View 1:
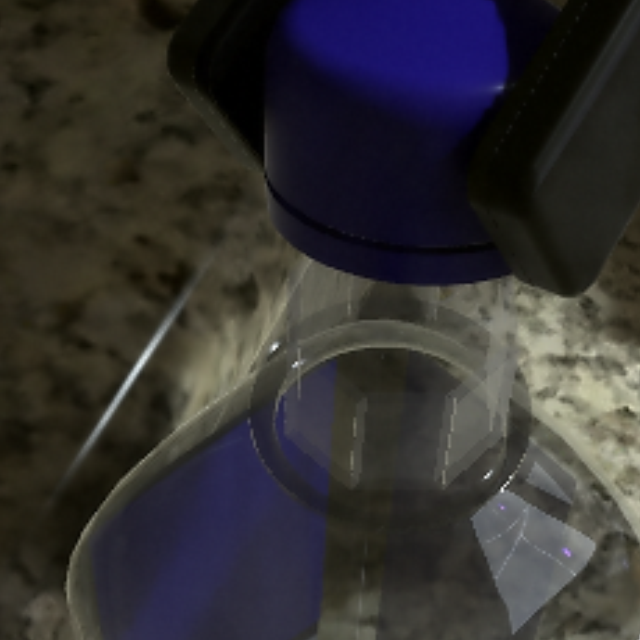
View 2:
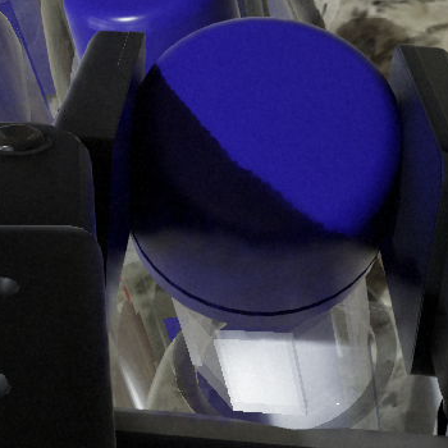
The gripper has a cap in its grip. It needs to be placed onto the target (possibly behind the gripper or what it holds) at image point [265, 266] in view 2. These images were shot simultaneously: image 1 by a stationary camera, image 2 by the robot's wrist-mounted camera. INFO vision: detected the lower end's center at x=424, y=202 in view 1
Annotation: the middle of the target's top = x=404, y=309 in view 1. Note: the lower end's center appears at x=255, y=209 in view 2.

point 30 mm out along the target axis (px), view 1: x=426, y=107
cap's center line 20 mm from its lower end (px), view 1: x=431, y=17
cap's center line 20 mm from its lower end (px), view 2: x=268, y=114
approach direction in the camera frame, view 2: [0.21, 0.70, 0.68]
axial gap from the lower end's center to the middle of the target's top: 14.0 mm
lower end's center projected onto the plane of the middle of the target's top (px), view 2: x=271, y=282
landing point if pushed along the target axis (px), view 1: x=414, y=289
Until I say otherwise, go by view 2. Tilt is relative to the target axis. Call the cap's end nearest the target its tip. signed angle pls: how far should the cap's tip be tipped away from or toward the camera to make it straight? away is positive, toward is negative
-16°
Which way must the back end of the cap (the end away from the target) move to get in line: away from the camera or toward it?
Away from the camera
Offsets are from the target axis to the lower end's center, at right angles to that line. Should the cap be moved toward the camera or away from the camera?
away from the camera
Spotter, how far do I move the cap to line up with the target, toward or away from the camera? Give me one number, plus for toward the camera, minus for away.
-2.9 mm
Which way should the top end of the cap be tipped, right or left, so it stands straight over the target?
It should be tipped left.
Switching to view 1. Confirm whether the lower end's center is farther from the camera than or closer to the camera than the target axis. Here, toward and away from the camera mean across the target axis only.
farther
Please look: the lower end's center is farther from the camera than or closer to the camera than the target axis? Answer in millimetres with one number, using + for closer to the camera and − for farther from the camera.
-2.8
